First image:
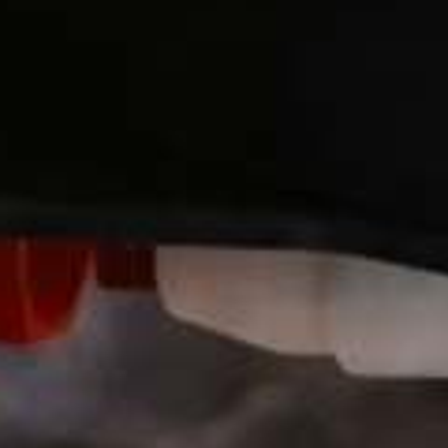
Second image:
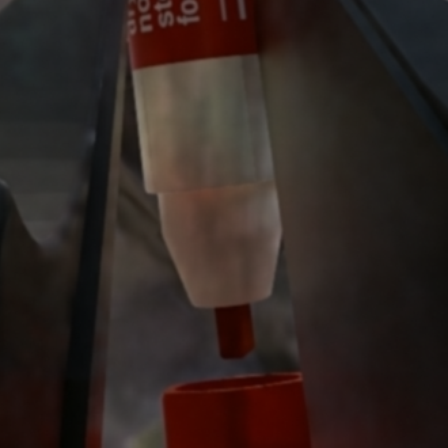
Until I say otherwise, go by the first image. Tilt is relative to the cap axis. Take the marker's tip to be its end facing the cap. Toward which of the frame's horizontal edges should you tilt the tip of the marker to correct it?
Toward the top edge

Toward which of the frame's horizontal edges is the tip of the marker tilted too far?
Toward the bottom edge

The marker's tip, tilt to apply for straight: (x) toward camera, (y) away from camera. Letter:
x

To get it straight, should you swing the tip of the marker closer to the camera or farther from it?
closer

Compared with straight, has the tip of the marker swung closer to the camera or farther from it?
farther

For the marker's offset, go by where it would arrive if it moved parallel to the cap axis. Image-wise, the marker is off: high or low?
Low

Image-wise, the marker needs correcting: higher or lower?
Higher

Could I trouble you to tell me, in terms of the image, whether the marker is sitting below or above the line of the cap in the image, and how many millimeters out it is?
Below, 1 mm

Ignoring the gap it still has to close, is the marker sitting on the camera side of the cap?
No

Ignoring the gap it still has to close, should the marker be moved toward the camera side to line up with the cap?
Yes

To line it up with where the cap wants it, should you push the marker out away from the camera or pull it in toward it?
Pull in
